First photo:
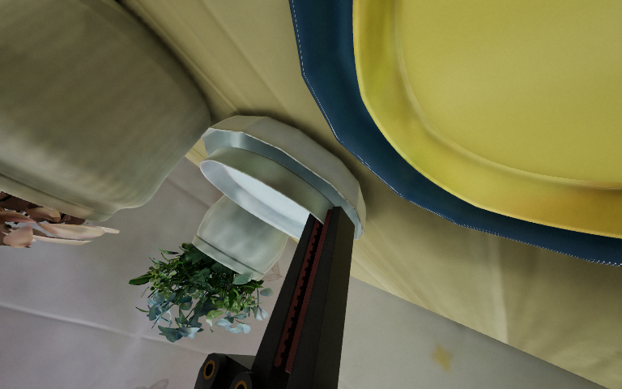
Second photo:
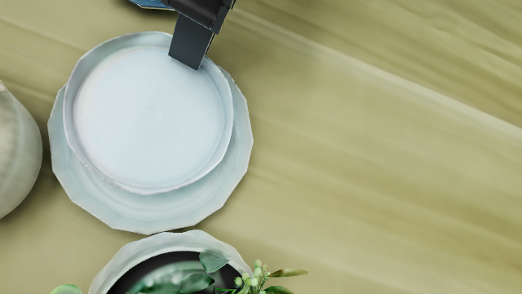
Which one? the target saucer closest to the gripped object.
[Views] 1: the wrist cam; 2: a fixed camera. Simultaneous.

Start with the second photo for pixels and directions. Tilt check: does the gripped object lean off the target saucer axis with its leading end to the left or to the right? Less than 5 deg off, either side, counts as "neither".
neither

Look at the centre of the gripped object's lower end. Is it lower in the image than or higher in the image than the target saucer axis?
Higher

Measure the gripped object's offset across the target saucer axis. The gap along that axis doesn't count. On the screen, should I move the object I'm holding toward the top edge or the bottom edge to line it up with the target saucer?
bottom

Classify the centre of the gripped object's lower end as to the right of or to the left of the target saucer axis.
Left

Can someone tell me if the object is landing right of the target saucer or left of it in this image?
It's landing left of it.
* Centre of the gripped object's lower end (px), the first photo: (281, 193)
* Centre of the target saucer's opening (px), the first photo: (280, 196)
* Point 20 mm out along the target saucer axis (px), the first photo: (267, 217)
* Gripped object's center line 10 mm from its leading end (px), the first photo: (274, 205)
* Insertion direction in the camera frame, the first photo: [0.47, -0.80, 0.36]
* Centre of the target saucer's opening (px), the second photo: (156, 132)
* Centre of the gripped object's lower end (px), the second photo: (152, 115)
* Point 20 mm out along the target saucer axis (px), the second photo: (156, 126)
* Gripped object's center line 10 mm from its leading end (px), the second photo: (152, 112)
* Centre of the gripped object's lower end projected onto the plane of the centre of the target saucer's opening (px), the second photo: (152, 116)
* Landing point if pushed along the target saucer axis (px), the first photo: (282, 192)

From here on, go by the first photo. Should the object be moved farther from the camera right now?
Yes

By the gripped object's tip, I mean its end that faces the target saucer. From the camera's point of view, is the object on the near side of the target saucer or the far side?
The near side.
